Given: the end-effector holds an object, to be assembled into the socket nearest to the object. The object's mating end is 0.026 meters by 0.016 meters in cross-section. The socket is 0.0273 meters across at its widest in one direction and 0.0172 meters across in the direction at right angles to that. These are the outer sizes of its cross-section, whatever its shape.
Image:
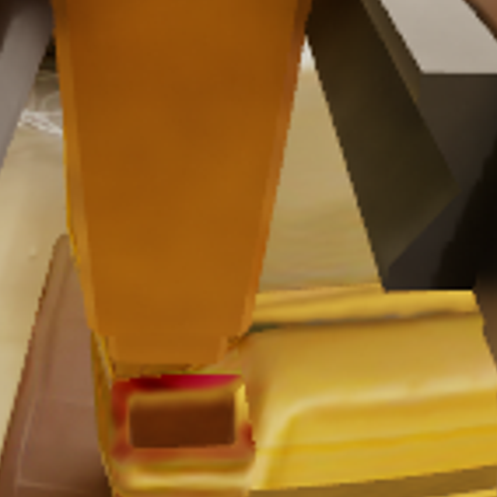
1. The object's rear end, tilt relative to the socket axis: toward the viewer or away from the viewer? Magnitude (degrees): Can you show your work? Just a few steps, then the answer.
If it were straight, the object would be seen about 34° from end-on
It's seen about 27° from end-on
Its rear end leans 34 - 27 = 7° toward the viewer, so its leading end points away from the viewer
Answer: 7° toward

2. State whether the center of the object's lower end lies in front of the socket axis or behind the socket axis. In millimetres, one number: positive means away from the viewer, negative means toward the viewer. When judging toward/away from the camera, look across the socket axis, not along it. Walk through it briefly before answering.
Leading end at [167, 332], socket at [181, 418]
Gap along the axis ≈ 30.1 mm
Pushed straight in, it lands at [168, 395]
Its miss has a component of 22.4 px away from the viewer
Scale that way ≈ 3.33 px/mm
Offset = 22.4 / 3.33 = 6.7 mm
Answer: 6.7

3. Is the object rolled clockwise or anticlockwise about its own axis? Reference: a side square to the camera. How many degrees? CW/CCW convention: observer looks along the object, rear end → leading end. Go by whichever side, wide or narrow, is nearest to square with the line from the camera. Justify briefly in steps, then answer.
Across its leading end, its midline runs from [110, 330] to [224, 332]
Square to the camera, that would run from [111, 329] to [224, 334]
So it's rolled about 1° anticlockwise
Answer: 1° anticlockwise

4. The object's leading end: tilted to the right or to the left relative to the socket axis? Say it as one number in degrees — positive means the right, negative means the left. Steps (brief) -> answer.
Leading end at [167, 332]
50 mm back along its center line: [171, 211]
If it were straight, that would be at [166, 185]
The difference has a component of 5.5 px to the right
At about 5.36 px/mm, that's 5.5 / 5.36 = 1.0 mm
Its rear end leans asin(1.0 / 50) = 1° that way, so its leading end points to the left
Answer: -1

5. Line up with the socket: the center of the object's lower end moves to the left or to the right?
Right

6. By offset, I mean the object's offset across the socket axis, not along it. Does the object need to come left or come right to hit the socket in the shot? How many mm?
Right, 3.5 mm

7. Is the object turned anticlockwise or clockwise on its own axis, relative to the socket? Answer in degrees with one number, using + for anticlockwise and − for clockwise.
-2
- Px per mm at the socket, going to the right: 4.0
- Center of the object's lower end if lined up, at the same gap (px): [182, 356]
